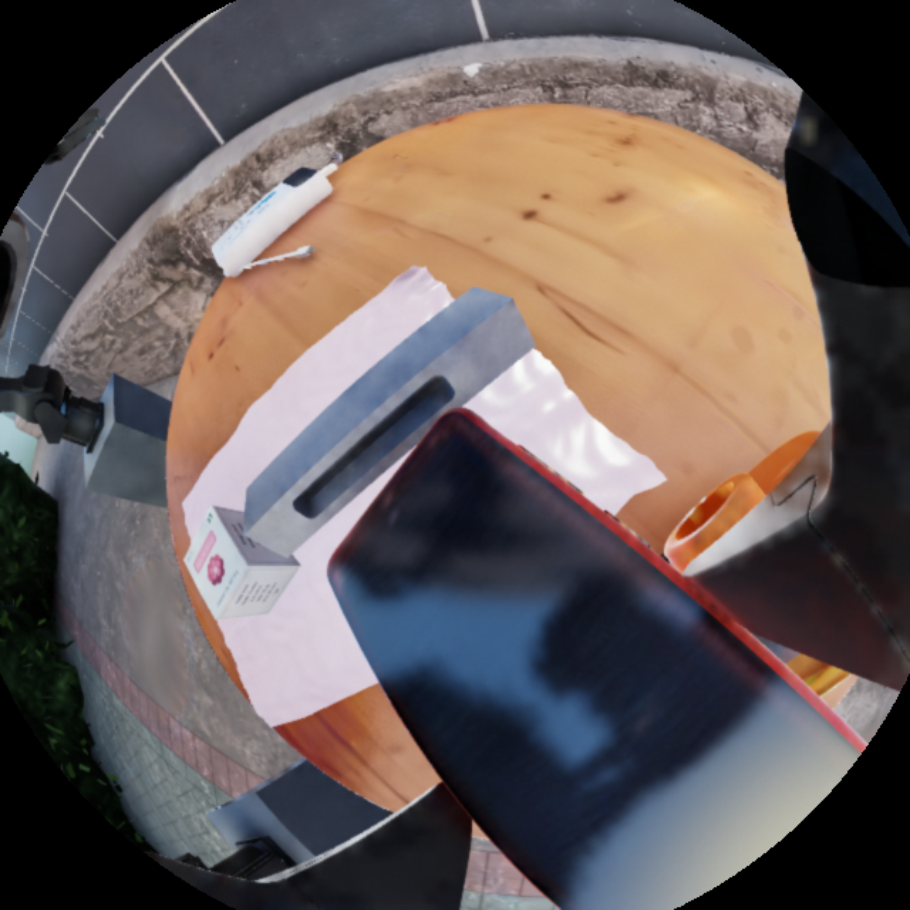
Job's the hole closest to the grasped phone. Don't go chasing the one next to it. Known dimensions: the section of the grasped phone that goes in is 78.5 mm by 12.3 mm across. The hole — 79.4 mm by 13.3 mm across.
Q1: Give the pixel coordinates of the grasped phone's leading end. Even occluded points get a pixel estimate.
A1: x=389, y=492
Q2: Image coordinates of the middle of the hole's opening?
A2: x=369, y=450
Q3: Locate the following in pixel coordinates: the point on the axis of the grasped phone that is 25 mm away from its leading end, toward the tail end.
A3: x=425, y=540
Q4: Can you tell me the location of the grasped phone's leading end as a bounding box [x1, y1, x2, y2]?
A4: [330, 408, 459, 563]
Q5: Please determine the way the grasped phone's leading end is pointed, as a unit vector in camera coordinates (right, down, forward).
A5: [-0.54, -0.51, 0.67]
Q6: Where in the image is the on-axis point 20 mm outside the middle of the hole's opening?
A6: x=382, y=481
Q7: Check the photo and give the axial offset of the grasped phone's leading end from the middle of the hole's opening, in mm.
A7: 20.1
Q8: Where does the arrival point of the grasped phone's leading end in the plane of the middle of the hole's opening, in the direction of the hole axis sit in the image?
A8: x=376, y=460
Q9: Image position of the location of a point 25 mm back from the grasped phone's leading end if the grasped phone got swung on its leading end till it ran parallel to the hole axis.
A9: x=413, y=543
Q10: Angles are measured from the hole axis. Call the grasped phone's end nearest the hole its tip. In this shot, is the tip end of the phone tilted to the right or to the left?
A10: It's tilted to the left.
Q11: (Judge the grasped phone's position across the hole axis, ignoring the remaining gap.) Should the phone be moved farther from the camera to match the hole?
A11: No
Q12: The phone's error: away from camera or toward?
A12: Away from the camera.
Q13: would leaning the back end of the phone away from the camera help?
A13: no
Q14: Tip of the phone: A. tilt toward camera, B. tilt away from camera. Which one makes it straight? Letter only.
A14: B
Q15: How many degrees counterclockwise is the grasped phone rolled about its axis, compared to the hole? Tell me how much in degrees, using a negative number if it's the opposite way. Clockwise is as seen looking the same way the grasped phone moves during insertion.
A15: 9
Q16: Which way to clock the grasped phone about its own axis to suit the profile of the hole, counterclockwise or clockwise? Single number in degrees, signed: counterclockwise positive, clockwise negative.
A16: -9
